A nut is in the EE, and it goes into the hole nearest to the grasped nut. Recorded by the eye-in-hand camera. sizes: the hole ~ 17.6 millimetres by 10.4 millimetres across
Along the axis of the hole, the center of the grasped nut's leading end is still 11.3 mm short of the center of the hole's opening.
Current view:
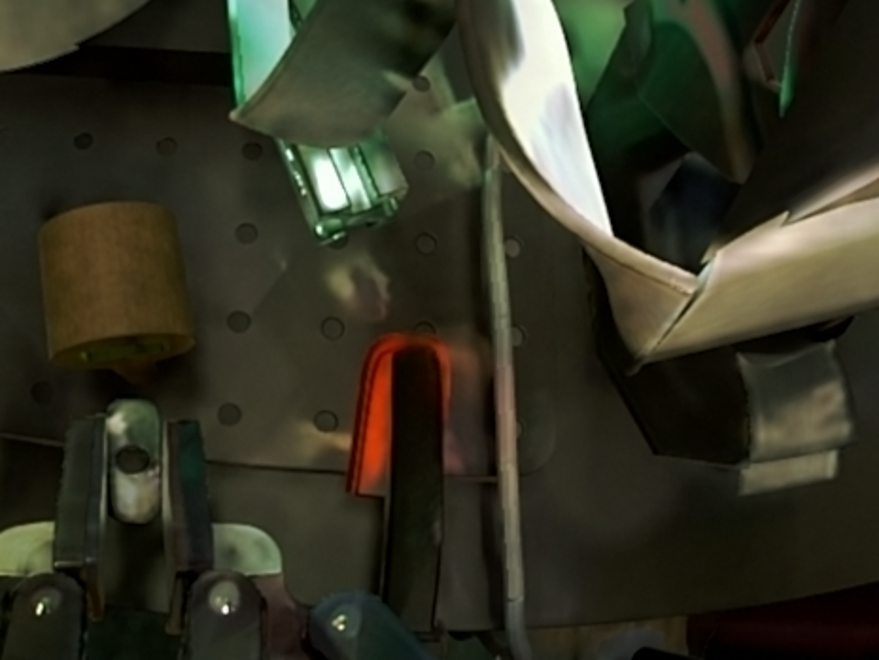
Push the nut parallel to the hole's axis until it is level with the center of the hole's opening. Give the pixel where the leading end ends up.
(125, 348)

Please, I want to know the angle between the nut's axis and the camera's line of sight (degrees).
83°

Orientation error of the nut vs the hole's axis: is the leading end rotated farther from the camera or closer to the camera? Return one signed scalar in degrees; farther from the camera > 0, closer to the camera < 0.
-2

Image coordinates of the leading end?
(131, 399)

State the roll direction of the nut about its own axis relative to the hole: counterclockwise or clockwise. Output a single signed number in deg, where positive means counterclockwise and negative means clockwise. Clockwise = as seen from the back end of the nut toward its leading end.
-9

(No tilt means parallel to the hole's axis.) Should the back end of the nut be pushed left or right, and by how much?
Right, 6°

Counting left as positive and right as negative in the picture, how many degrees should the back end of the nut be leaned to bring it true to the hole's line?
-6°

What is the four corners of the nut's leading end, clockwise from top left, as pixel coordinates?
(106, 399), (156, 397), (155, 400), (106, 401)

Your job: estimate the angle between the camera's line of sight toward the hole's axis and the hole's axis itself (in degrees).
77°

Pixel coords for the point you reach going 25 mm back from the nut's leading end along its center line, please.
(134, 518)

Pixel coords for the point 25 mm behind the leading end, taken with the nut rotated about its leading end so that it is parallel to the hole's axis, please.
(146, 517)

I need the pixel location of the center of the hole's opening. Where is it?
(123, 352)

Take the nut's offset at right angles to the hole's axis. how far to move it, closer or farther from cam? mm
farther, 4 mm

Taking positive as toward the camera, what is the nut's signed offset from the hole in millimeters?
+4 mm
